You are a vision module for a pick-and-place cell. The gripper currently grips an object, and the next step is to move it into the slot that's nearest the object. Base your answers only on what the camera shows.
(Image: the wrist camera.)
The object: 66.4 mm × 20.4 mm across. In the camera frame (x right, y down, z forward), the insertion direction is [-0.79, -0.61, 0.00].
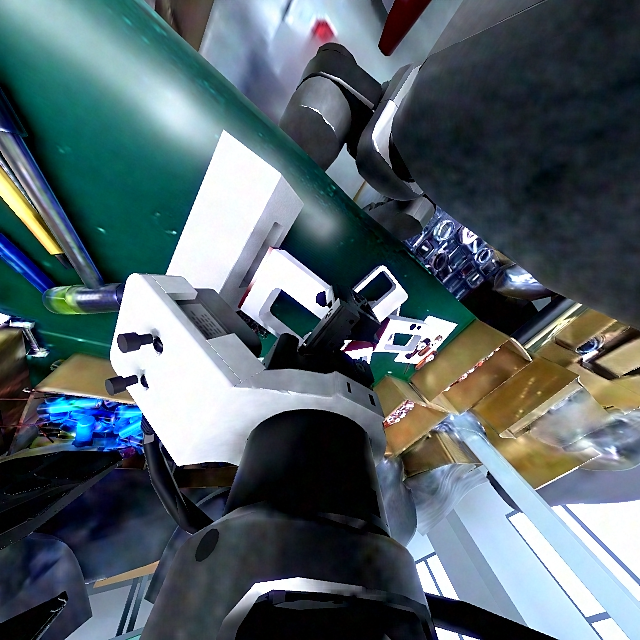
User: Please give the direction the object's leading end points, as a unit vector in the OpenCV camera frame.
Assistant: [-0.78, -0.62, 0.01]

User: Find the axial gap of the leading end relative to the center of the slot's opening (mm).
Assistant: 10.2 mm

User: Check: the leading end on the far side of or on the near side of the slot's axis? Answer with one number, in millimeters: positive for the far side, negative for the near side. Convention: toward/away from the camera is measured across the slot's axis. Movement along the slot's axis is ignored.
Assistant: -3.0

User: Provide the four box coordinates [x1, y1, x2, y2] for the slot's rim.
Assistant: [238, 221, 284, 288]

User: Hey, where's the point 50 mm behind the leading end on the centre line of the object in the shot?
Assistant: [300, 311]

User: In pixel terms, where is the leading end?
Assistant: [258, 277]

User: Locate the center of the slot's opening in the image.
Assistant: [261, 257]

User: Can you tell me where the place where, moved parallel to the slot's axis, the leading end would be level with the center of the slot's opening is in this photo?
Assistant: [249, 271]

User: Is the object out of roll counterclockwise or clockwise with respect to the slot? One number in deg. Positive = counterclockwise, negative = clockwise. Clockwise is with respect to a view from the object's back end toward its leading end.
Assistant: 5

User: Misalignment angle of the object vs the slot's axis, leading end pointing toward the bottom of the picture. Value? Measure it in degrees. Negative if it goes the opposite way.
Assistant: -1

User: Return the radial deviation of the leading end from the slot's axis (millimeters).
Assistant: 16.9 mm
